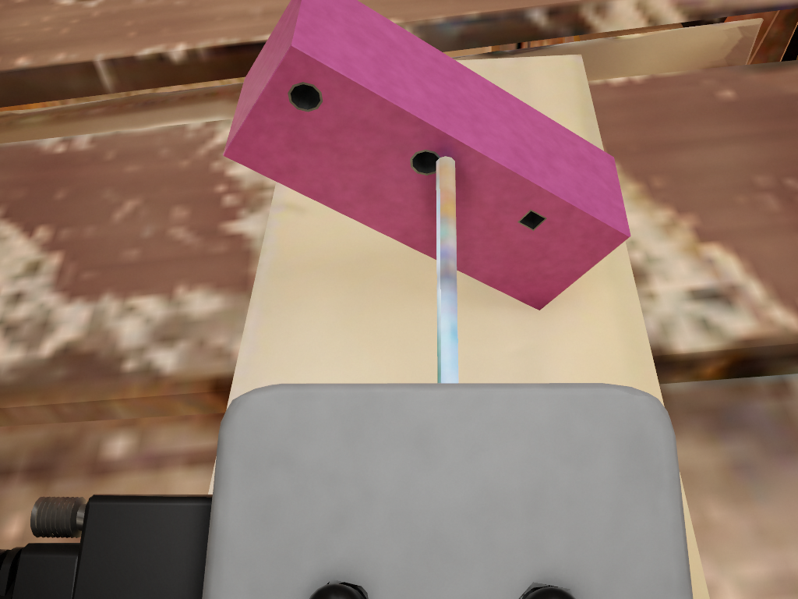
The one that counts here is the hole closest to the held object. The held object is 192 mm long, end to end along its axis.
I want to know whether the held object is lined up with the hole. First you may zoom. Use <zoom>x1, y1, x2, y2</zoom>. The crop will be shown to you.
<zoom>380, 120, 510, 250</zoom>
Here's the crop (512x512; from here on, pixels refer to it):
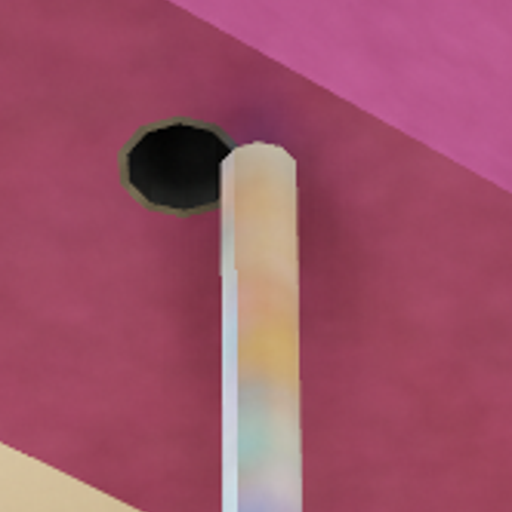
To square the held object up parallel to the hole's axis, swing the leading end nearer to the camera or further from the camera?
Further
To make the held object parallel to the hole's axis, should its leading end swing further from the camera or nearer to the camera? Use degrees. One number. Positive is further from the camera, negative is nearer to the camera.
6
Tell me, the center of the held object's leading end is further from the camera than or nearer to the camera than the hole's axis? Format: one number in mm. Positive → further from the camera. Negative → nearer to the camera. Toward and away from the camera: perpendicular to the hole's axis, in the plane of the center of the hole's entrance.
-2.3
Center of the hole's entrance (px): (181, 167)
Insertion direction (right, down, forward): [0.04, -0.75, 0.66]
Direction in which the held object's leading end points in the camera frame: [0.03, -0.81, 0.58]
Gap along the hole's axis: 1.3 mm
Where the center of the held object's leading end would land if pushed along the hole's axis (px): (258, 146)
